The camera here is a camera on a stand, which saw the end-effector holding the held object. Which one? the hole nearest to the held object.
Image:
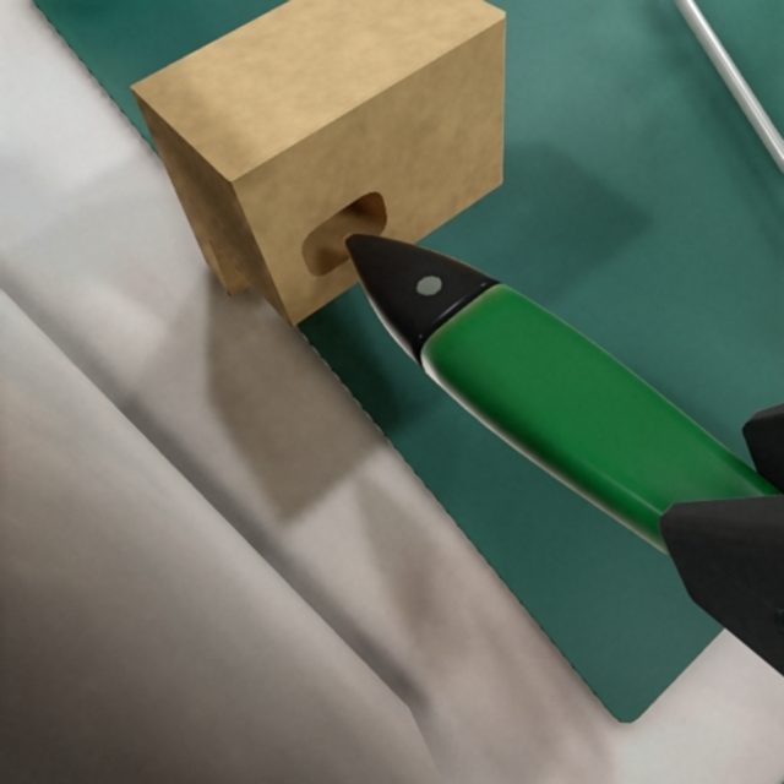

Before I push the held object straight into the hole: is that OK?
Not yet. Tilt the held object's back end 3 degrees down in the image and 6 degrees away from the camera, pivoting on its leading end. Then guide it straight in.
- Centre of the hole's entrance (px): (346, 235)
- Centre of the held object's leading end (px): (348, 240)
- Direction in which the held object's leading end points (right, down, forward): [-0.60, -0.56, 0.57]
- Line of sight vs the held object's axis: 44 degrees
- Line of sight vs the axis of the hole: 49 degrees
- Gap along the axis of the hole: 1.4 mm
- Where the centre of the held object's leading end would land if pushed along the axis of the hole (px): (344, 237)
